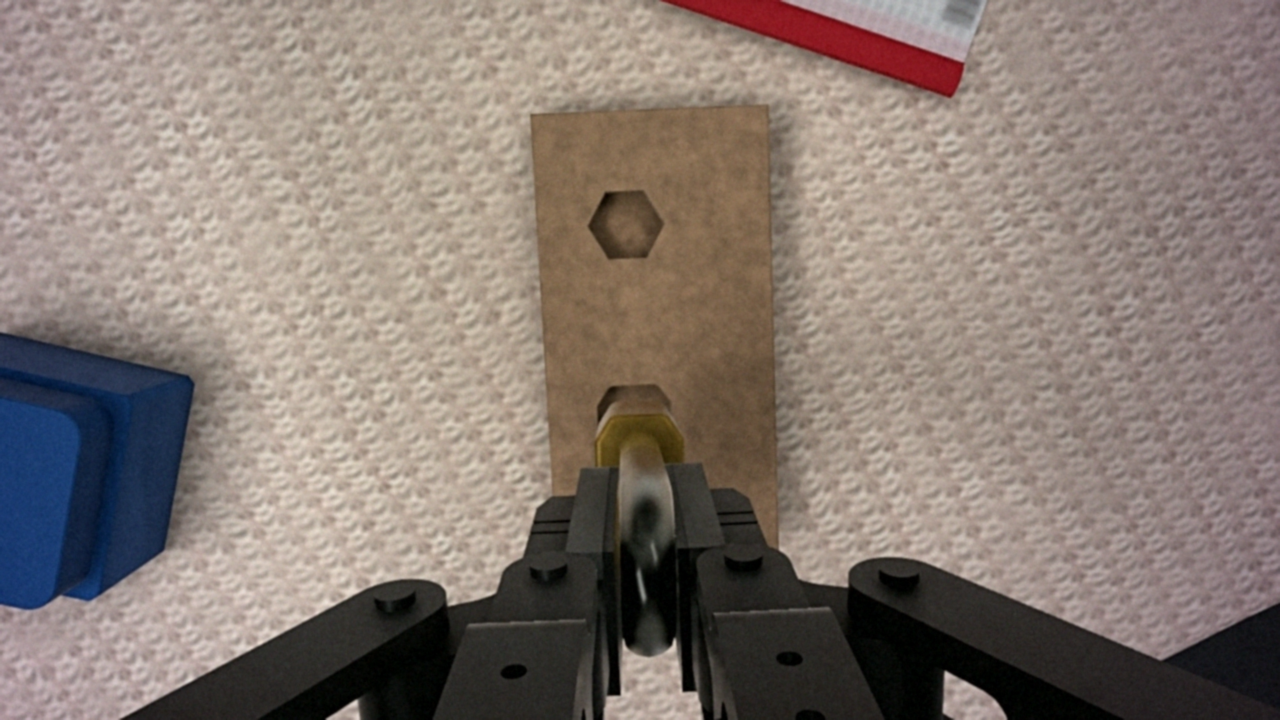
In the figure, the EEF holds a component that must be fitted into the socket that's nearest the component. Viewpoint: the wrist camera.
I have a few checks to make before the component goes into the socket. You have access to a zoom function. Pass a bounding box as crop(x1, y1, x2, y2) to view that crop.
crop(360, 150, 930, 720)
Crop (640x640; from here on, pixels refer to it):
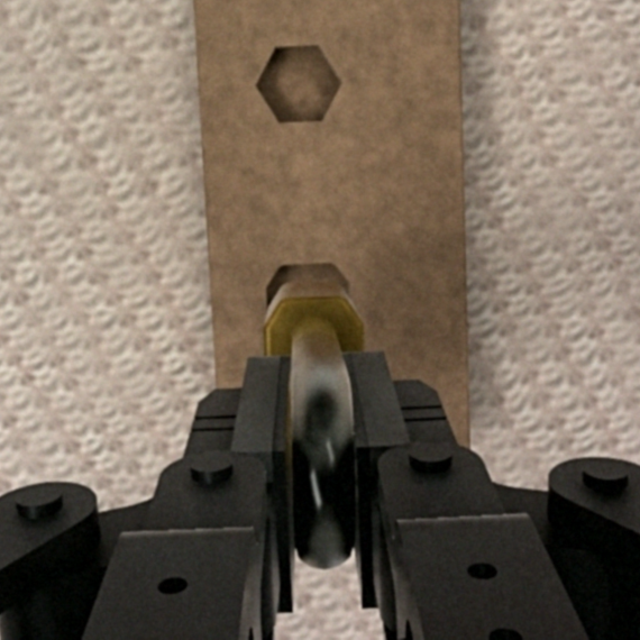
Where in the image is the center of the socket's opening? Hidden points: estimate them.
(310,338)
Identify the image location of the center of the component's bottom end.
(312,364)
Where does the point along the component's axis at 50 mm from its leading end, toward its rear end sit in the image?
(317,416)
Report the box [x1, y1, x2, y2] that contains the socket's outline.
[265, 262, 354, 411]
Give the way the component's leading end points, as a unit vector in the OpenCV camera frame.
[-0.02, -0.04, 1.00]
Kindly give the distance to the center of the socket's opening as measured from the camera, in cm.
25.7 cm
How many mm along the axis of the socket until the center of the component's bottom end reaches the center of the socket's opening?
Can't tell exactly from nearly end-on: roughly 20 to 47 mm. A look from the side would settle it.
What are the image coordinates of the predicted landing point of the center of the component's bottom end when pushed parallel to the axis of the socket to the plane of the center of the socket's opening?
(308,320)
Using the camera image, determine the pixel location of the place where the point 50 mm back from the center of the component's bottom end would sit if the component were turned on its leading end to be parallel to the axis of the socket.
(321,445)
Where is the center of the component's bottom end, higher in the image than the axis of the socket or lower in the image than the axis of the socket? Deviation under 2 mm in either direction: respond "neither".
Higher
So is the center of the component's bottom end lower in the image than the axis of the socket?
No
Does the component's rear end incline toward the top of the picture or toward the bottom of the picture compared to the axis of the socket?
Up
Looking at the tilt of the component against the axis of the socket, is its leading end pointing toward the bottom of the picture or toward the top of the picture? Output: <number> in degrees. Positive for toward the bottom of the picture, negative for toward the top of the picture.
+5
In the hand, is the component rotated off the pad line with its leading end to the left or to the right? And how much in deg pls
Left, 1°
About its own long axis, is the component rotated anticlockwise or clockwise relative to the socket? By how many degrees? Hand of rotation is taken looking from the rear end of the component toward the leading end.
Clockwise, 1°
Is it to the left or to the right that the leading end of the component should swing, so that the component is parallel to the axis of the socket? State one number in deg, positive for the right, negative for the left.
-1
